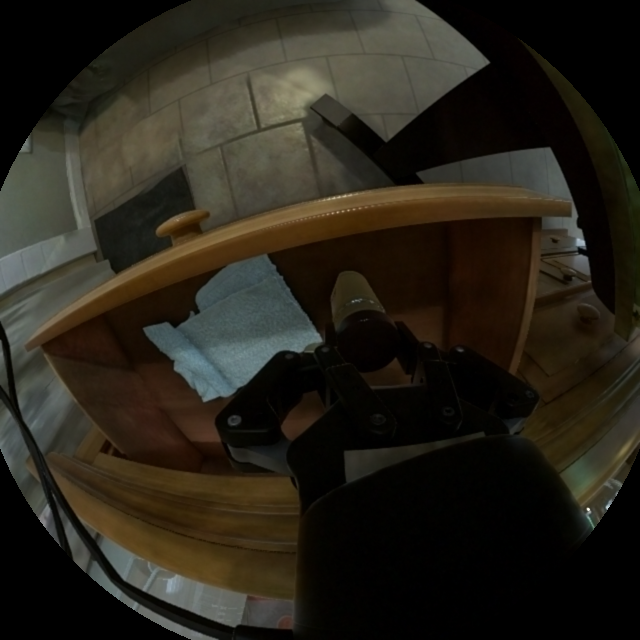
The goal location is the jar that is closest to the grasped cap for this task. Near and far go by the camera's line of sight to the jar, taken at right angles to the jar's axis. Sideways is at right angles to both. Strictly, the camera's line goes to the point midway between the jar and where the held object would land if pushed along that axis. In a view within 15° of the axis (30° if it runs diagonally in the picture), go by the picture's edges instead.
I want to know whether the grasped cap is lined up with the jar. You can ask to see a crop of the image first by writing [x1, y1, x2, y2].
[300, 280, 400, 380]
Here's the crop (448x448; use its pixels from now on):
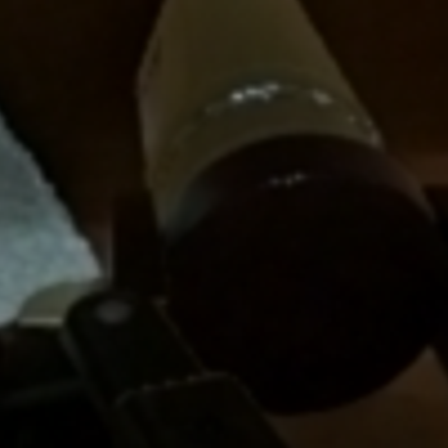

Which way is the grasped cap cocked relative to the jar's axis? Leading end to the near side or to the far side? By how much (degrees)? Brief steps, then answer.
If it were straight, the grasped cap would be seen about 34° from end-on
It's seen about 37° from end-on
Its rear end leans 37 - 34 = 3° to the far side, so its leading end points to the near side
Answer: Near side, 3 deg

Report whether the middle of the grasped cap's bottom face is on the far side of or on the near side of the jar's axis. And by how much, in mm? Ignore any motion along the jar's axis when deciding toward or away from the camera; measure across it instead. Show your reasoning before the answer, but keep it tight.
Leading end at (294, 258), jar at (285, 232)
Gap along the axis ≈ 9.4 mm
Pushed straight on, it lands at (284, 227)
Its miss has a component of 4.4 px to the near side
Scale that way ≈ 5.29 px/mm
Offset = 4.4 / 5.29 = 0.8 mm
Answer: Near side, 0.8 mm

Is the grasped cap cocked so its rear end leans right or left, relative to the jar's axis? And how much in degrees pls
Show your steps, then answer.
Leading end at (294, 258)
10 mm back along its center line: (305, 298)
If it were straight, that would be at (306, 294)
The difference has a component of 1.9 px left
At about 6.88 px/mm, that's 1.9 / 6.88 = 0.3 mm
Its rear end leans asin(0.3 / 10) = 2° that way, so its leading end points right
Answer: Left, 2 deg

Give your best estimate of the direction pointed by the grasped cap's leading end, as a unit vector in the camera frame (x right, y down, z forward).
[0.00, -0.51, 0.86]

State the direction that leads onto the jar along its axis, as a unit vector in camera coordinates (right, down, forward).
[-0.01, -0.46, 0.89]

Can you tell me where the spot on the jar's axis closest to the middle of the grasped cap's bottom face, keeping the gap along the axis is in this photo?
(295, 263)
